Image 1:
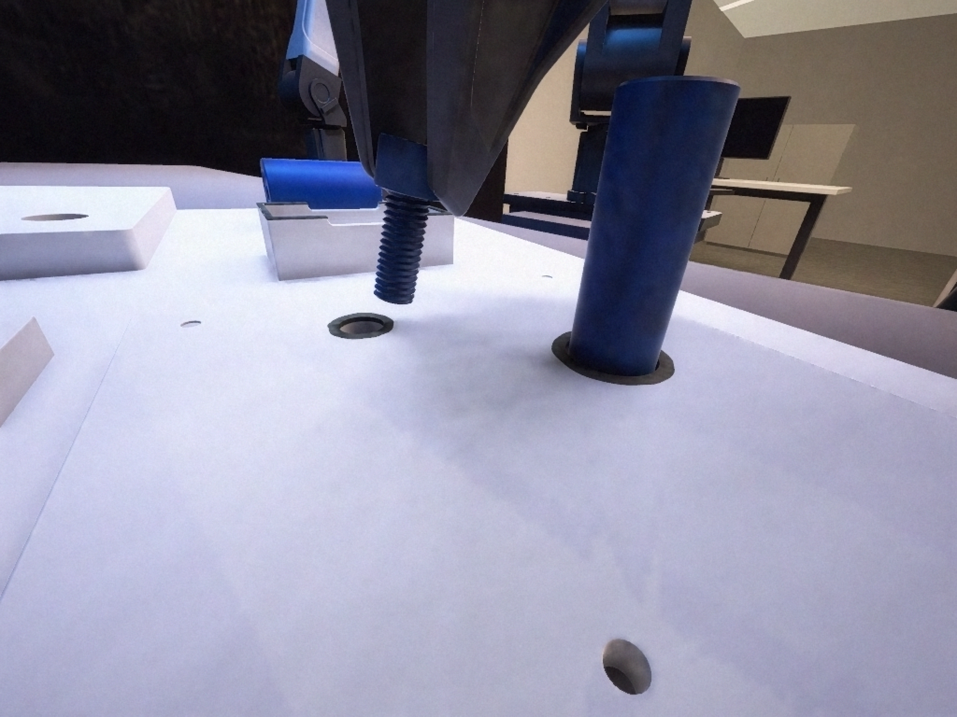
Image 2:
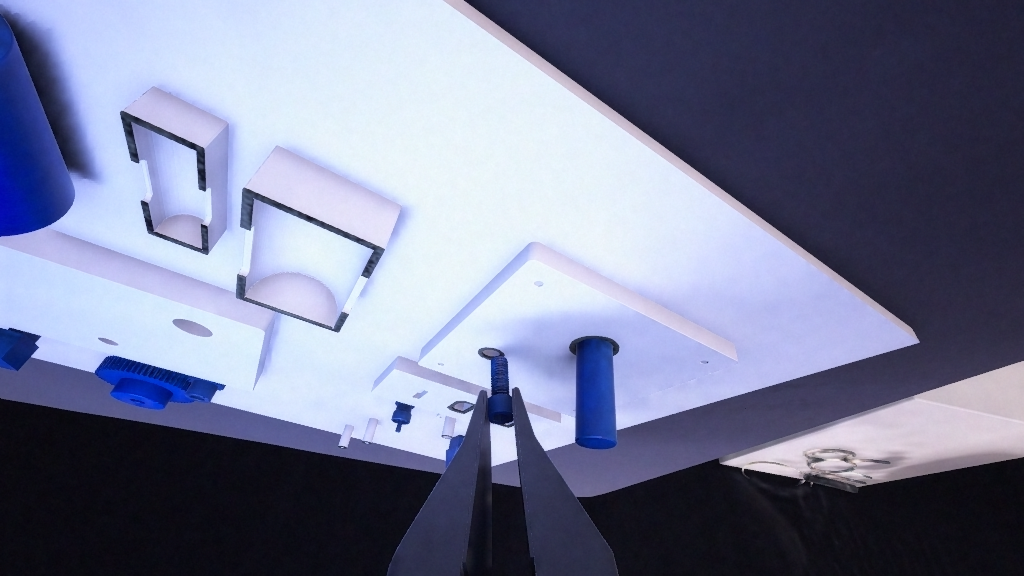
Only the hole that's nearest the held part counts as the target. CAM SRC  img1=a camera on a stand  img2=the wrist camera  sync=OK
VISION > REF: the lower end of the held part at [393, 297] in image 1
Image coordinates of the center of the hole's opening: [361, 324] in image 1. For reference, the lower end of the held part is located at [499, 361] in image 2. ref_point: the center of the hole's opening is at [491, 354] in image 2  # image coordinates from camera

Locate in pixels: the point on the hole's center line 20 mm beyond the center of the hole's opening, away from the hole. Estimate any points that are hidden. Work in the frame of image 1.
[351, 221]

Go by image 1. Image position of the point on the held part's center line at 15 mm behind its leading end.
[405, 221]

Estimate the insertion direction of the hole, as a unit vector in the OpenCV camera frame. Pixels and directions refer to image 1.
[-0.05, 0.88, 0.47]

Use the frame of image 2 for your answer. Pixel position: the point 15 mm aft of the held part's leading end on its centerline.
[500, 390]

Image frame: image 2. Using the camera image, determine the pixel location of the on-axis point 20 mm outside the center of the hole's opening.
[485, 393]

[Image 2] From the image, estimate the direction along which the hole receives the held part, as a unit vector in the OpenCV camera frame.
[0.11, -0.80, 0.59]

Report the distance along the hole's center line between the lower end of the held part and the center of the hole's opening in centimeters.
0.5 cm

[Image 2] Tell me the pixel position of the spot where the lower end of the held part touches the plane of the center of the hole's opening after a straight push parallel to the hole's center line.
[500, 350]

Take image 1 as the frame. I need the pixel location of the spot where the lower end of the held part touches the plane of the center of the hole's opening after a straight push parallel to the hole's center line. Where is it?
[395, 322]

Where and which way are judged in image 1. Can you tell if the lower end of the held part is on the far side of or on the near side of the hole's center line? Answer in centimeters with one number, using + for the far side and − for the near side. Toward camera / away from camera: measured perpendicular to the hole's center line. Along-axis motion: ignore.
0.0

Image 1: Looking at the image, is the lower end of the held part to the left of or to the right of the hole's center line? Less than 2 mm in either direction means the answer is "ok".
Right

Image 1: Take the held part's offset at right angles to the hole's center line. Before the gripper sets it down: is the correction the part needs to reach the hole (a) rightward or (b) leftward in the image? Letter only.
b

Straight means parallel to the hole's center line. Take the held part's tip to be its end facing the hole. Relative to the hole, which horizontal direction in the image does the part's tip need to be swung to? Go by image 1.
Right

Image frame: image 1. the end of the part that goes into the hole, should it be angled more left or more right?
right

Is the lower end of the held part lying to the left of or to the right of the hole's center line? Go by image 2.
Right

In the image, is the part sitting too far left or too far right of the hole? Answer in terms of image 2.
Right
